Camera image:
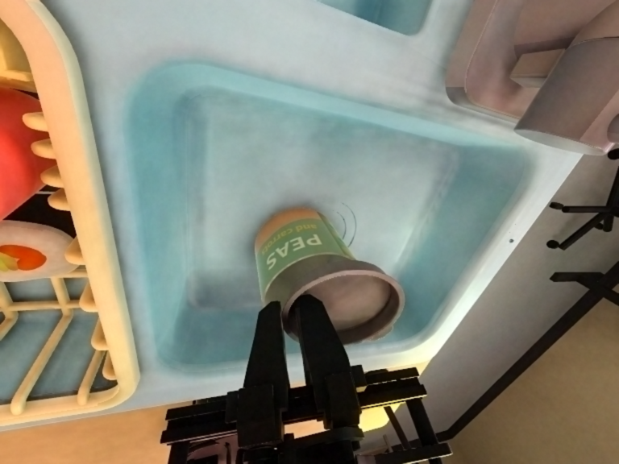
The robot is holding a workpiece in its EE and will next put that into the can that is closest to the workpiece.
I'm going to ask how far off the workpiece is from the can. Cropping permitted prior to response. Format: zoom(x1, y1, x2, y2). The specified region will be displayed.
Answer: zoom(200, 160, 430, 390)
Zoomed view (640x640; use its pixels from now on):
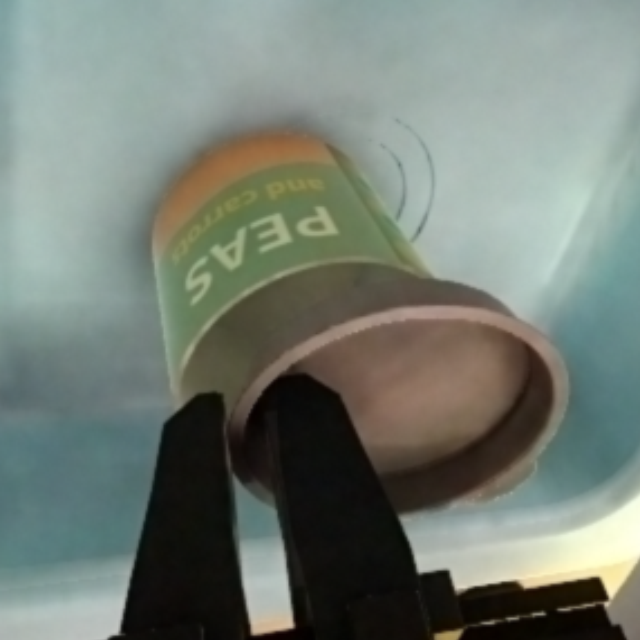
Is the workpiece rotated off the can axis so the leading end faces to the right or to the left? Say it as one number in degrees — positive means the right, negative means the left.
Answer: +8
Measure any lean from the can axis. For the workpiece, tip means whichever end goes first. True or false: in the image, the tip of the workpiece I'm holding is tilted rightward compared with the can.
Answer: True
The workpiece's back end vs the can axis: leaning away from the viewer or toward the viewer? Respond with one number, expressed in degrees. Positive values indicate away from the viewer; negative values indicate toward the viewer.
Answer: +1
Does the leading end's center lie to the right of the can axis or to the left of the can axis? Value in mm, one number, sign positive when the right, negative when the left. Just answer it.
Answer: +11.5
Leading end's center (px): x=387, y=387
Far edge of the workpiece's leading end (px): x=417, y=463
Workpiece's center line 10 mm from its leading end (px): x=399, y=429
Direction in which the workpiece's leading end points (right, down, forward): [-0.13, -0.58, 0.80]
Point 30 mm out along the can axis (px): x=372, y=503
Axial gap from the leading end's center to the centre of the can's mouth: 7.8 mm
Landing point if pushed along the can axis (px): x=374, y=360
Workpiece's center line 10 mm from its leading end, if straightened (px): x=406, y=426
